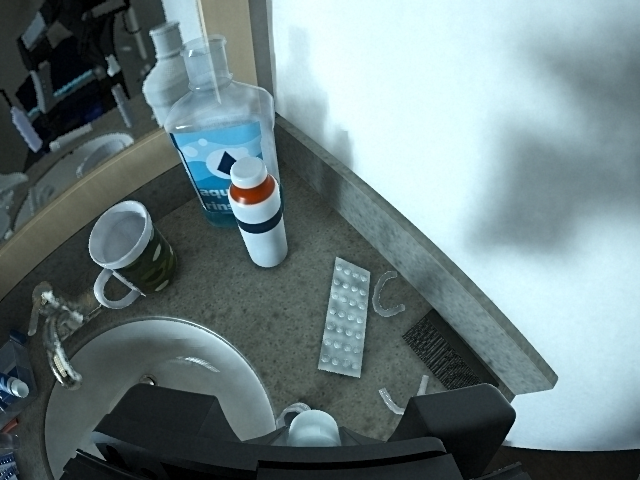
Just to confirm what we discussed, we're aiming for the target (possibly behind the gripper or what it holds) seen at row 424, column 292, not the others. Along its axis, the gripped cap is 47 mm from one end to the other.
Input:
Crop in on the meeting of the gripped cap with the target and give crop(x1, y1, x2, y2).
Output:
crop(250, 350, 380, 480)
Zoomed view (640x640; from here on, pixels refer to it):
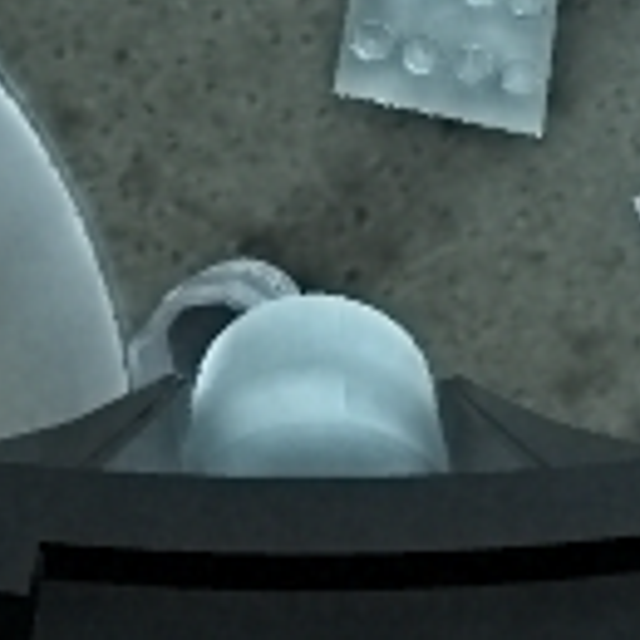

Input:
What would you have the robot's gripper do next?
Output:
Swing the gripped cap's back end 15° toward the top of the picture, pivoting on its leading end. Move the gripped cap 15.9 mm to the left. Then push it straight on.

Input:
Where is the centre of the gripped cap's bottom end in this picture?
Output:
(314, 391)

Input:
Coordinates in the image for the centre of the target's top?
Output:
(207, 367)

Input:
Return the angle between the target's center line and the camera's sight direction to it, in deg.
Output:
8°

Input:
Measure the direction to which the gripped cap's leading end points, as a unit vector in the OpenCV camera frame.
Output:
[-0.02, 0.29, 0.96]

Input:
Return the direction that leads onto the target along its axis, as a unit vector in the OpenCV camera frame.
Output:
[-0.02, 0.52, 0.85]

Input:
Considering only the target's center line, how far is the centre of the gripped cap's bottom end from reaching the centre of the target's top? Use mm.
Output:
Hard to tell from nearly end-on: roughly 25 to 48 mm. A side view would settle it.

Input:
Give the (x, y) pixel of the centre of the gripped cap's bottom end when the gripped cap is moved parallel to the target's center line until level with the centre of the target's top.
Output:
(314, 367)
